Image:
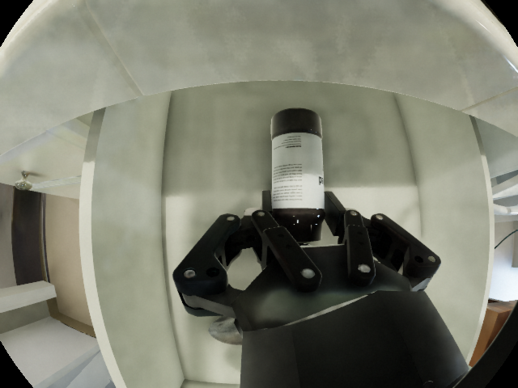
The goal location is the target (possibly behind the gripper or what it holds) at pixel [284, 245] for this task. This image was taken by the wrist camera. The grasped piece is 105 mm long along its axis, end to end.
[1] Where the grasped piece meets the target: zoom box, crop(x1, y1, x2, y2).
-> crop(210, 90, 390, 270)
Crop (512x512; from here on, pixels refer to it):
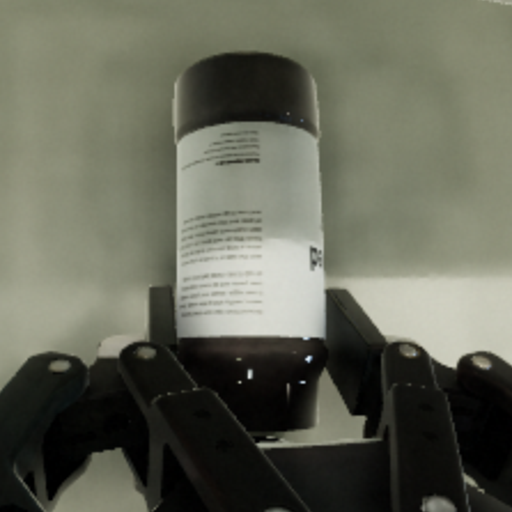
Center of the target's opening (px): (212, 441)
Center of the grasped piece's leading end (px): (249, 424)
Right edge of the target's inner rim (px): (283, 441)
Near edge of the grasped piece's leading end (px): (251, 432)
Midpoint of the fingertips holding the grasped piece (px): (245, 312)
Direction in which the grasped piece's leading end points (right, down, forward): [-0.02, 0.99, -0.12]
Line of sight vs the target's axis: 84°

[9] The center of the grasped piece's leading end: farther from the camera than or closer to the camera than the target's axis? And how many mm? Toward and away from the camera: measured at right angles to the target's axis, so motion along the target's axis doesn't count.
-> Unclear from this view: probably between 7 mm closer and 16 mm farther. I'd look again from closer, or from another side.

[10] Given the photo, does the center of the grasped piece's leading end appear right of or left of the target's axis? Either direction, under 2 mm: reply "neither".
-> Right

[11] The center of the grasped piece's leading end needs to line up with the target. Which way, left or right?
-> Left
